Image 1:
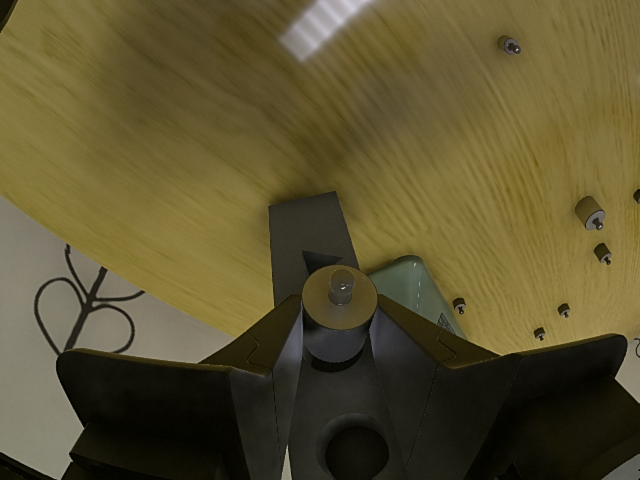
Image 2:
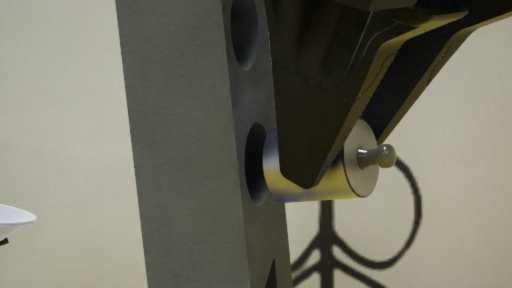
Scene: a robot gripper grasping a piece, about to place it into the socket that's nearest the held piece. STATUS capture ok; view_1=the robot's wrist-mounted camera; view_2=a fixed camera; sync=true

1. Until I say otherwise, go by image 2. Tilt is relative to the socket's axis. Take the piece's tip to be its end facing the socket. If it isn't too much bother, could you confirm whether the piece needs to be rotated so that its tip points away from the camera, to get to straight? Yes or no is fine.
No

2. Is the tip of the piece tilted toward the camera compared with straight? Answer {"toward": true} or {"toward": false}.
{"toward": false}

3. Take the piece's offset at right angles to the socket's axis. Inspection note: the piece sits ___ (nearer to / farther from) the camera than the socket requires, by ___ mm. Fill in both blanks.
Nearer to, 1.5 mm

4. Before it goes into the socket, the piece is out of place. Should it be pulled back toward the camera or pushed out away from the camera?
Pushed out

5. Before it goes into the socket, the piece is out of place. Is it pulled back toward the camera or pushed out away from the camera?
Pulled back

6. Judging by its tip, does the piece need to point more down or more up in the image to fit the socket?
up

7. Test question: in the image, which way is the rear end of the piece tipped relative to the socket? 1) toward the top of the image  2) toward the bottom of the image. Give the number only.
1
